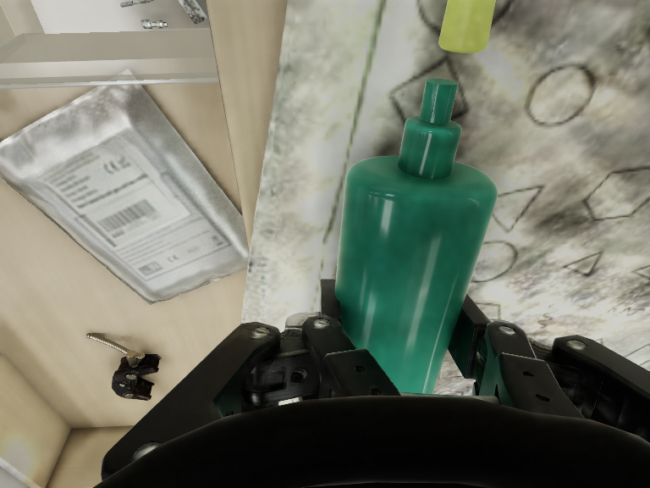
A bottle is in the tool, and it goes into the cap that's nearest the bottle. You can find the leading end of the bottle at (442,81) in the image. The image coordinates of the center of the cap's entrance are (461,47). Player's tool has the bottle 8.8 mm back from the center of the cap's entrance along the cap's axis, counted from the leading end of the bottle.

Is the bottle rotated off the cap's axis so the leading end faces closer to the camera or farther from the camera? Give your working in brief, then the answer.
Leading end at (442,81)
50 mm back along its center line: (410,238)
If it were straight, that would be at (414,226)
The difference has a component of 13.6 px closer to the camera
At about 1.79 px/mm, that's 13.6 / 1.79 = 7.6 mm
Its back end leans asin(7.6 / 50) = 9° that way, so its leading end points farther from the camera
=> Farther
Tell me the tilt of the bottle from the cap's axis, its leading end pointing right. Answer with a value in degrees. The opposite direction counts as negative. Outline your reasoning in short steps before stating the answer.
Leading end at (442,81)
50 mm back along its center line: (410,238)
If it were straight, that would be at (414,226)
The difference has a component of 2.2 px left
At about 2.95 px/mm, that's 2.2 / 2.95 = 0.7 mm
Its back end leans asin(0.7 / 50) = 1° that way, so its leading end points right
=> 1
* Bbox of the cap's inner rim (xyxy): [442, 42, 481, 52]
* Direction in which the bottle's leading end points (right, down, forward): [0.06, -0.84, -0.54]
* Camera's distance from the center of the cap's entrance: 11.6 cm
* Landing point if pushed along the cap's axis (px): (448,46)
